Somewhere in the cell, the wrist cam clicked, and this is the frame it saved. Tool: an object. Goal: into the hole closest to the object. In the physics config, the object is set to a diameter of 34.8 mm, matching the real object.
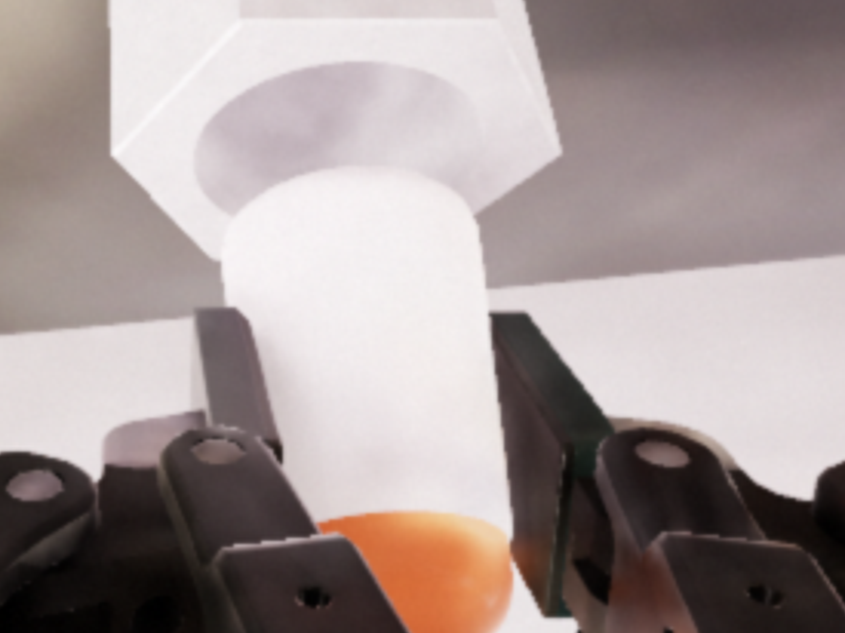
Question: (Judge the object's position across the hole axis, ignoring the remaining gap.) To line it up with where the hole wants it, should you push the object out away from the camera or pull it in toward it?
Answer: Pull in

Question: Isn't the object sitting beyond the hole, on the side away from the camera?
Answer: Yes

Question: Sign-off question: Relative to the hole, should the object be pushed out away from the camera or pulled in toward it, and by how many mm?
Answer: In toward the camera, 7.0 mm
